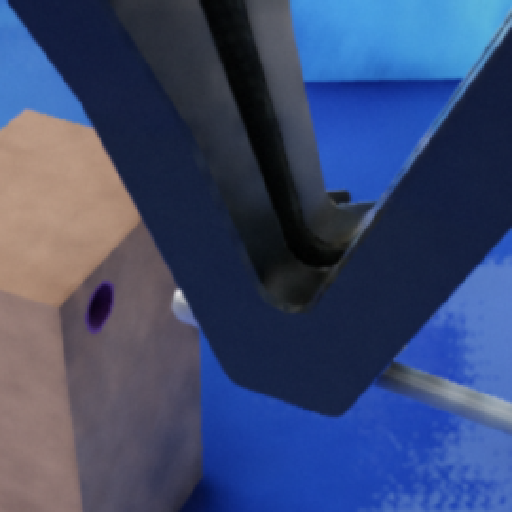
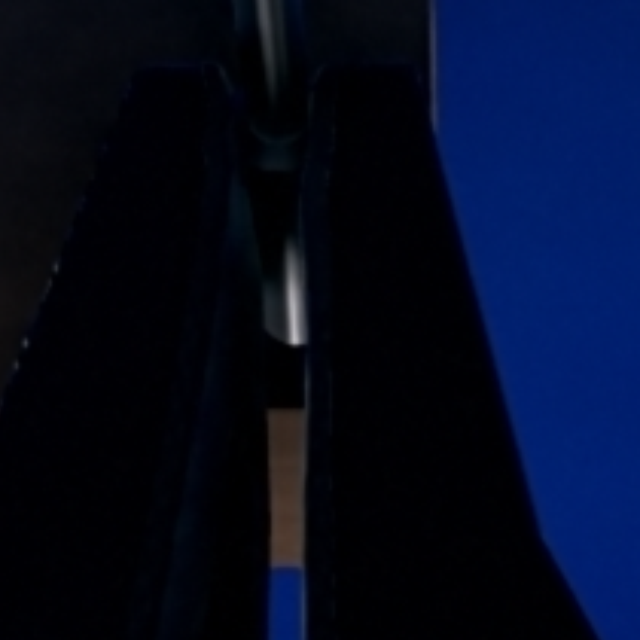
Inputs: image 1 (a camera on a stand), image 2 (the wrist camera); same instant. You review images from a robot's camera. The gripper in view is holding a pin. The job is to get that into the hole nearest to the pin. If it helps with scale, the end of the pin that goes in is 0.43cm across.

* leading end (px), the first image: (175, 298)
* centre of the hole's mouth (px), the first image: (100, 306)
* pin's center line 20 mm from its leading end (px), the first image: (348, 360)
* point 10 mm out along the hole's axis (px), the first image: (183, 332)
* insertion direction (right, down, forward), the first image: [-0.95, -0.29, 0.12]
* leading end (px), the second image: (299, 324)
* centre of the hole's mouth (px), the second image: (302, 322)
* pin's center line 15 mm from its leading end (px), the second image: (284, 171)
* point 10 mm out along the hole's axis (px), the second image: (292, 240)
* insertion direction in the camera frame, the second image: [0.11, 0.61, 0.78]
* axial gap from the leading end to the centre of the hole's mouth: 9 mm
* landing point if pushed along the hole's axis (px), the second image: (309, 400)
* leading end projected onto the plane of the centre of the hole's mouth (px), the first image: (95, 273)
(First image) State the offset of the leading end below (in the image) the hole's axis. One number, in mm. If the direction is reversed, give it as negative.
-3
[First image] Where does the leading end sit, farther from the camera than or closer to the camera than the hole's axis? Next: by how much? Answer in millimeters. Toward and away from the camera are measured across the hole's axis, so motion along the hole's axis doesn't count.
4 mm closer
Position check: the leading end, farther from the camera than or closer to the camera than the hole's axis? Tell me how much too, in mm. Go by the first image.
4 mm closer
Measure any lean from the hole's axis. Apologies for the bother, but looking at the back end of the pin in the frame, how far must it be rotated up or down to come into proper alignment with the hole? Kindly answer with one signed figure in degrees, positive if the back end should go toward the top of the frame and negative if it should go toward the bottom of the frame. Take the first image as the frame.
+3°
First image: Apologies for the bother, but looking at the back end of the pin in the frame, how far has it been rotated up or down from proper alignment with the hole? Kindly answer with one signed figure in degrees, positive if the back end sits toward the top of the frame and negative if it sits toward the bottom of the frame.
-3°
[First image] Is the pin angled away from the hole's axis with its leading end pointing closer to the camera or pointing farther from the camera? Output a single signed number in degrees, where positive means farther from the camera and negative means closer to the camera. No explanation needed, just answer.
-2
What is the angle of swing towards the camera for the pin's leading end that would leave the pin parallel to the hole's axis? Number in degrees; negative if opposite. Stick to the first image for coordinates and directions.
-2
